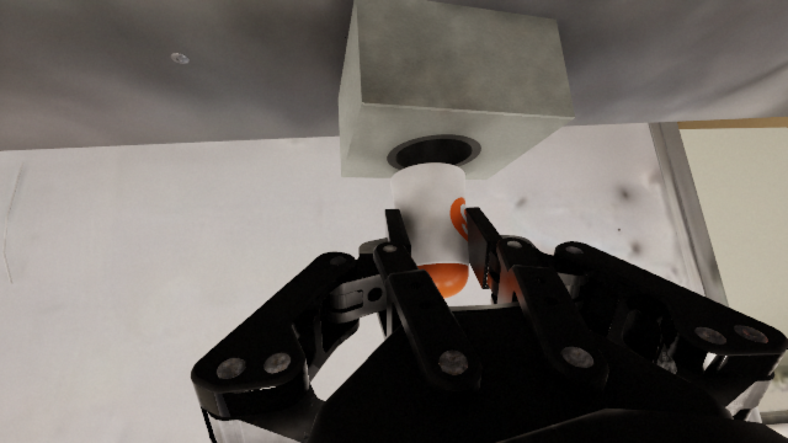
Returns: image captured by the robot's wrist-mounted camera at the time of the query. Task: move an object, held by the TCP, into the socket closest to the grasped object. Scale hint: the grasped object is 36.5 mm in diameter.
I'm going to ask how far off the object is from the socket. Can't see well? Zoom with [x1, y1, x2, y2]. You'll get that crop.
[330, 100, 540, 310]
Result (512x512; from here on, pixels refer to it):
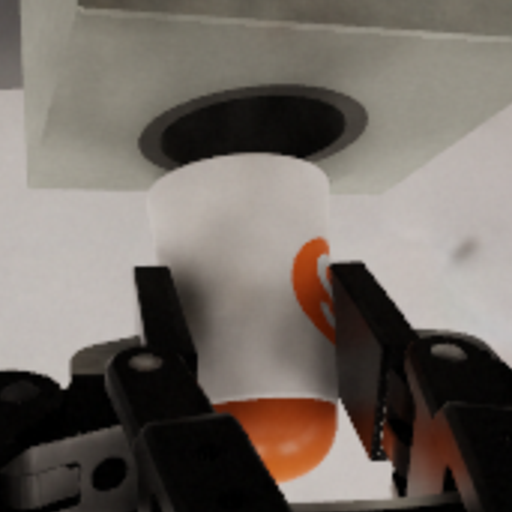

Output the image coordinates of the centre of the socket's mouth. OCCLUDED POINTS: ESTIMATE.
[251, 136]

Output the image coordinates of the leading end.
[236, 195]

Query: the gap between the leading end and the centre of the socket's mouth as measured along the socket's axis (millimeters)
11 mm

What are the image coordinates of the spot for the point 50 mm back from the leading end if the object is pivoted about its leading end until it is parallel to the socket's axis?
[260, 446]

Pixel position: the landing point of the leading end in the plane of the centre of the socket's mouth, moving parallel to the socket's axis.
[231, 142]

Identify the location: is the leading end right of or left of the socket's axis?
Left

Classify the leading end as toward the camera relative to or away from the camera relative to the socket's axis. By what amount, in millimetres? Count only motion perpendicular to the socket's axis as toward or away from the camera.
Away, 2 mm

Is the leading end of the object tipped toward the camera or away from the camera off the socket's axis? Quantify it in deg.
Away, 5.2°

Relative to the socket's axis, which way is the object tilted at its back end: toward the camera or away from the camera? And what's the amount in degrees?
Toward, 5.2°

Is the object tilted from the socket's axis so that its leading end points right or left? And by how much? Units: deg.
Right, 0.1°
